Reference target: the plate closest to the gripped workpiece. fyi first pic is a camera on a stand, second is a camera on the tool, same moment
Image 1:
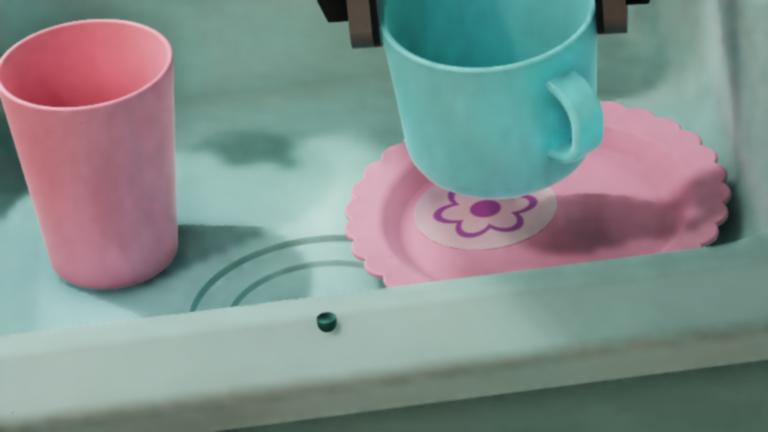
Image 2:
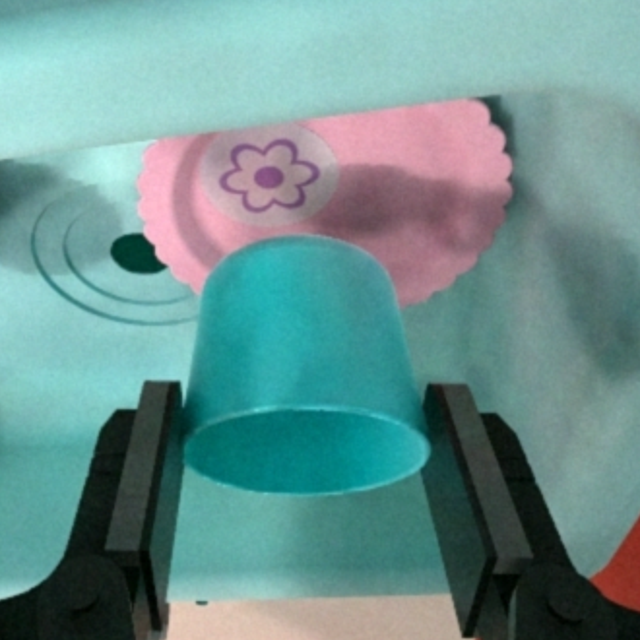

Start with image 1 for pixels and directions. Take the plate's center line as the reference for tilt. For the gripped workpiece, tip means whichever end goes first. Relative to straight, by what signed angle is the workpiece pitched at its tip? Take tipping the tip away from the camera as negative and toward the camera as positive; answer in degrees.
-6°

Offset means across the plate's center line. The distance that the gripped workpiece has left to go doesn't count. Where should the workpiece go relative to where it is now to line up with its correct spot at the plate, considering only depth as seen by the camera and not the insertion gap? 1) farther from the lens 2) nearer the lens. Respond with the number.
1

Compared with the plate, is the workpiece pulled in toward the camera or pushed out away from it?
Pulled in
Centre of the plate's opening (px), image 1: (528, 203)
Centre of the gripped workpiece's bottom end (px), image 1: (502, 150)
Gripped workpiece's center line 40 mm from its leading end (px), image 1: (488, 9)
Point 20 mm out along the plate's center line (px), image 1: (522, 131)
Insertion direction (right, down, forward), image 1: [0.10, 0.83, 0.55]
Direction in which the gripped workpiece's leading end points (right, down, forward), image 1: [0.11, 0.76, 0.64]
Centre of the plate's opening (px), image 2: (312, 214)
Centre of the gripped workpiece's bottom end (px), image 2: (296, 280)
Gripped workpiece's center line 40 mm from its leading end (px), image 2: (302, 449)
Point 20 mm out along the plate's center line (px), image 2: (317, 275)
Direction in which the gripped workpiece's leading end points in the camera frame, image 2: [0.02, -0.79, 0.61]
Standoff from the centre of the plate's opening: 17.8 mm
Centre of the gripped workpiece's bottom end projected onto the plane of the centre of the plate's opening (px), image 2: (293, 227)
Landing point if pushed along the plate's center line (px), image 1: (508, 214)
